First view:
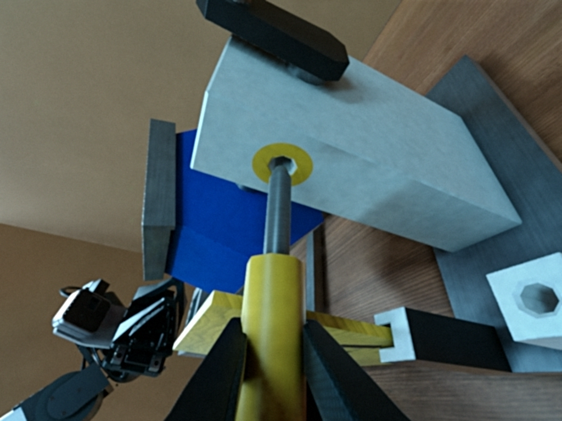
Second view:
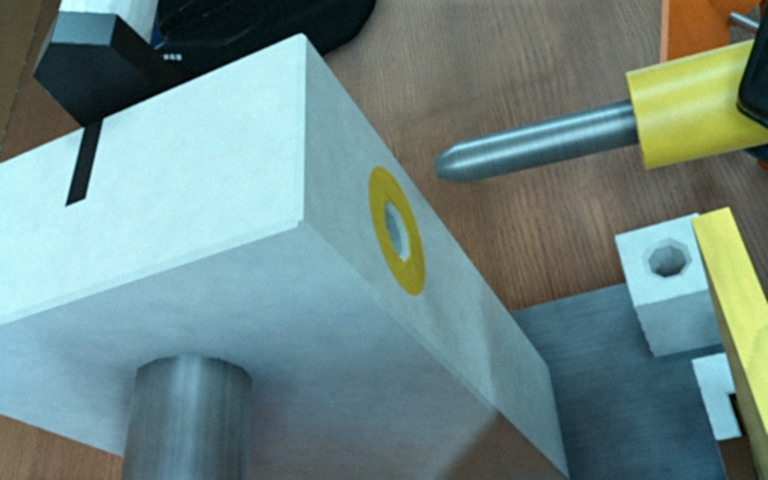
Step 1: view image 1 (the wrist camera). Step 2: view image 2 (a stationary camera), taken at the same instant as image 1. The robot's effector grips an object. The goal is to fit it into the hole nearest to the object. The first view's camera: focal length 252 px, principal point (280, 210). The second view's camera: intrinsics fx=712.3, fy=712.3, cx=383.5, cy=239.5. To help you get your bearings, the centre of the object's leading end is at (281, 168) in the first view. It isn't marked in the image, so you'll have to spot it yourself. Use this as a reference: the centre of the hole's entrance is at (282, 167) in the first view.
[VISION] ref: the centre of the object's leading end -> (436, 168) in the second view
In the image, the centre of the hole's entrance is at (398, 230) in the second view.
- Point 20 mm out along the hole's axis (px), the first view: (279, 204)
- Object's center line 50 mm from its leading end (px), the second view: (720, 100)
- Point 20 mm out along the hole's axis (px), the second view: (497, 199)
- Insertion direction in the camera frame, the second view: [-0.90, 0.28, 0.33]
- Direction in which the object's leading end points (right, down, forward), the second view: [-0.92, 0.19, 0.33]
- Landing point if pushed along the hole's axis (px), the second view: (387, 185)
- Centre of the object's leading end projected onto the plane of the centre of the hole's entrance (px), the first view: (282, 150)

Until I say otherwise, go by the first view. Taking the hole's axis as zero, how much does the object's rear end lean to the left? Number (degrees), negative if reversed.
-1

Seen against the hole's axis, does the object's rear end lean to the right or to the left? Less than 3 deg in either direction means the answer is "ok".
ok

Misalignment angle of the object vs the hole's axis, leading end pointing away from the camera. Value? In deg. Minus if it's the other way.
-5

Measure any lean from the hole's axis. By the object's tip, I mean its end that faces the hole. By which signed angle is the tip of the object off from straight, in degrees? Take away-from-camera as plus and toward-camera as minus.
-5°

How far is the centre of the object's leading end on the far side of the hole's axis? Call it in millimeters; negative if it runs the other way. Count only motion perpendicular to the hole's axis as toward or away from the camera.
-9.3
